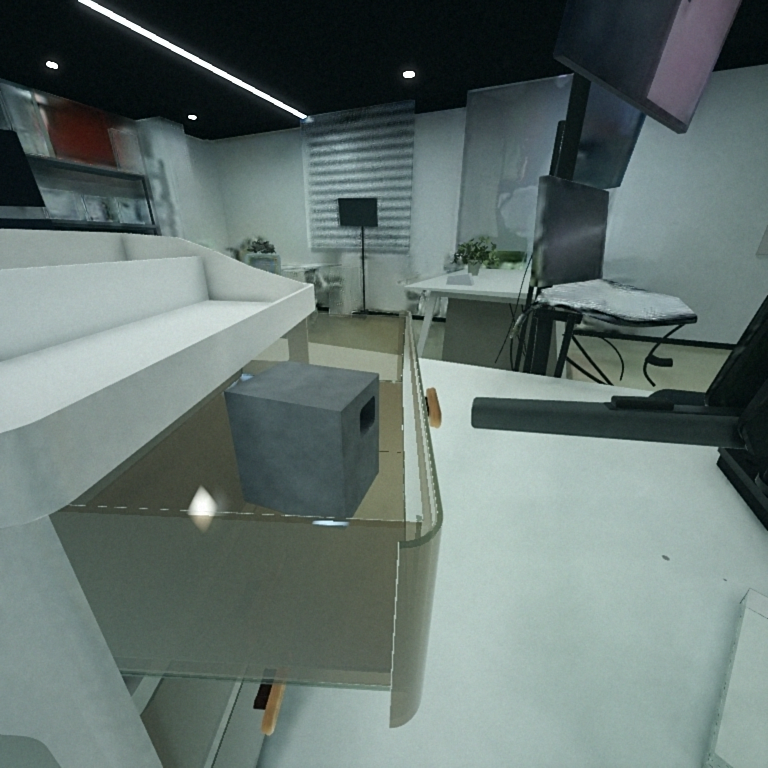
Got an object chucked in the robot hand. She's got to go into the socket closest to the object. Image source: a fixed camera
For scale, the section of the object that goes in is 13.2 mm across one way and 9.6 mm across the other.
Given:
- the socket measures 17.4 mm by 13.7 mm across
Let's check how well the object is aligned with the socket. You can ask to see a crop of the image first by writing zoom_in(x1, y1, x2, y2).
zoom_in(300, 160, 690, 550)
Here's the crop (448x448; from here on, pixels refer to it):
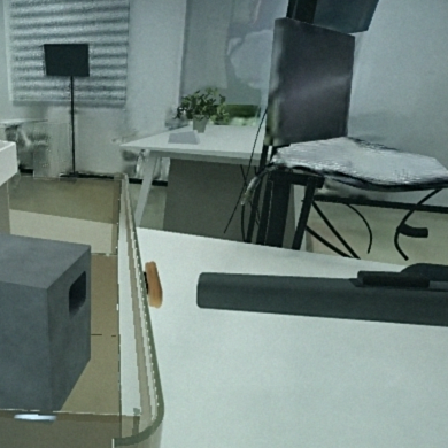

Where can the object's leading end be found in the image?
[196, 289]

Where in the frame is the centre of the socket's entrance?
[77, 294]

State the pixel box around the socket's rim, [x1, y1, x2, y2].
[68, 268, 86, 322]

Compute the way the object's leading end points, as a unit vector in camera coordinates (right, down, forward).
[-0.96, -0.04, 0.28]

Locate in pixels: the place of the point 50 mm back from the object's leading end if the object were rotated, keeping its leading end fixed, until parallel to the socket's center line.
[373, 316]

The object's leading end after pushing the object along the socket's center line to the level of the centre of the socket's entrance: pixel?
[77, 271]

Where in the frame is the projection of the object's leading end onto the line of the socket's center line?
[193, 314]

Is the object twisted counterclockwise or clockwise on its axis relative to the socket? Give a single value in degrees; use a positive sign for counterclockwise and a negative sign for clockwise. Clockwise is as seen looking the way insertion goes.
-6.6

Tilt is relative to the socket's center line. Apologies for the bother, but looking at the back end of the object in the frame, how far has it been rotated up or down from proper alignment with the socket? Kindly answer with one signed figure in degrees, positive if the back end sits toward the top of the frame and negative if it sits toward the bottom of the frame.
+5.5°

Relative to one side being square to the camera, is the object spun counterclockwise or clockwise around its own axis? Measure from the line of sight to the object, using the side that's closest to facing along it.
counterclockwise

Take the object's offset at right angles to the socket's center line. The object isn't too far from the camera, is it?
No, it isn't.

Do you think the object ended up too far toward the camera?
Yes

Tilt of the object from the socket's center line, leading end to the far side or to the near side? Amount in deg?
near side, 0.7°
